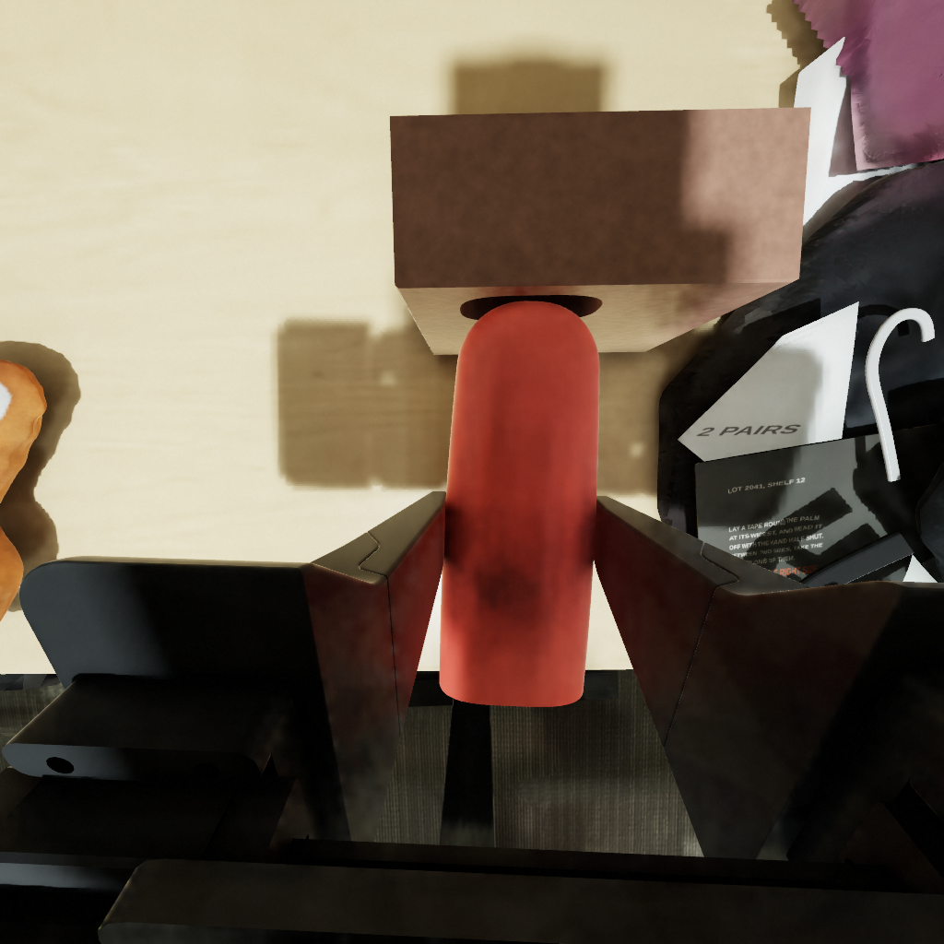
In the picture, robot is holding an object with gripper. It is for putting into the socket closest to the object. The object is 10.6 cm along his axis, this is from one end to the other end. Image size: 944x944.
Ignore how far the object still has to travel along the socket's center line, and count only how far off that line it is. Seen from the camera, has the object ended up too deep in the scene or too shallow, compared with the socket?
Too shallow

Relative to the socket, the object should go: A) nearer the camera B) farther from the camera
B

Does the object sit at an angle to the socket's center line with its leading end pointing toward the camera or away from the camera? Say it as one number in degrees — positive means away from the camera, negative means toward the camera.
-7

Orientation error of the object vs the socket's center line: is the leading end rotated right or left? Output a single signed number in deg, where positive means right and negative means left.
3

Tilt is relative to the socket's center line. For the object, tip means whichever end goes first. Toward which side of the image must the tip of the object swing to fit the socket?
Left

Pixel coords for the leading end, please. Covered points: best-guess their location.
[530, 303]

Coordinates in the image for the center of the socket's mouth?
[529, 309]

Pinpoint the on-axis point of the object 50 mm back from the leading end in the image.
[519, 502]

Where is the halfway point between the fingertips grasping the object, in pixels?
[512, 511]

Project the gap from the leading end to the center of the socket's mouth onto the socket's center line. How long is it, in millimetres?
1.4 mm

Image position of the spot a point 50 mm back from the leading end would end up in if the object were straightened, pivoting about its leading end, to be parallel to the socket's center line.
[529, 508]

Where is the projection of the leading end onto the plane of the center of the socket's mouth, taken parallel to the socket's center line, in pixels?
[530, 297]
